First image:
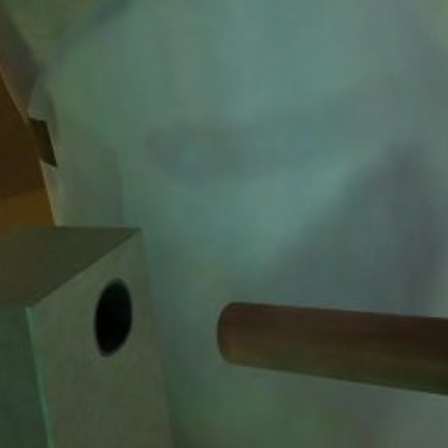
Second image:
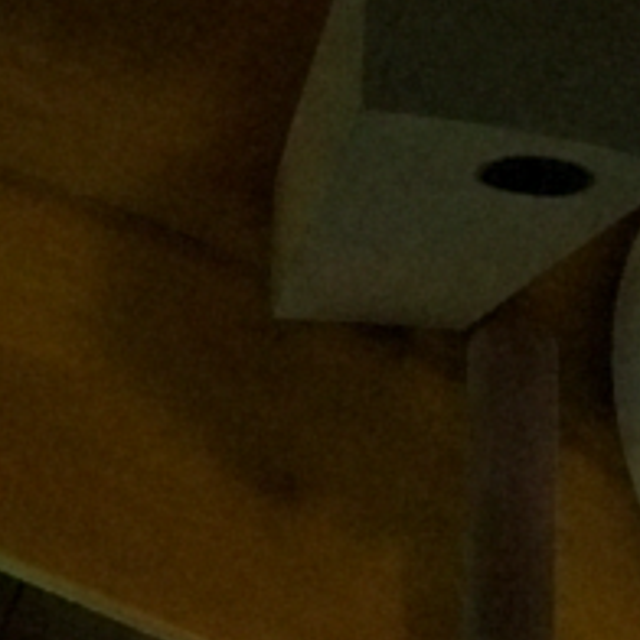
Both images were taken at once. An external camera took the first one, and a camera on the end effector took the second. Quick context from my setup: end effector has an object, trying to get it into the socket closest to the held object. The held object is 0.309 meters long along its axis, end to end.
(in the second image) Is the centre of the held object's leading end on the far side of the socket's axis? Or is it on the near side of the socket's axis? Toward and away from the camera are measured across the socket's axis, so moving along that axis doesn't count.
near side
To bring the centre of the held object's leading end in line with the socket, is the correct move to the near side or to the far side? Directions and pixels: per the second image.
far side
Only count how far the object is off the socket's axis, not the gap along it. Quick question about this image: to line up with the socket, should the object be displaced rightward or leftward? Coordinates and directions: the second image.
It should be displaced rightward.
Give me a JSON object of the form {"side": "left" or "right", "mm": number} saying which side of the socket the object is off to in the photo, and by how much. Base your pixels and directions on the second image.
{"side": "left", "mm": 2.9}
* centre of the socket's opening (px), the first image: (114, 318)
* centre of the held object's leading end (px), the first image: (221, 332)
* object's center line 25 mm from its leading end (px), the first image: (376, 347)
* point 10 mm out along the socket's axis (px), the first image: (159, 323)
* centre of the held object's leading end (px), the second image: (513, 326)
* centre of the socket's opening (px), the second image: (535, 177)
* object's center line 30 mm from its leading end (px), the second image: (513, 544)
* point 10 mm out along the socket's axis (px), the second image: (535, 240)
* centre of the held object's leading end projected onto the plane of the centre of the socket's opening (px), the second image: (513, 170)
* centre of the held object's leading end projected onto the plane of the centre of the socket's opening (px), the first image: (104, 320)
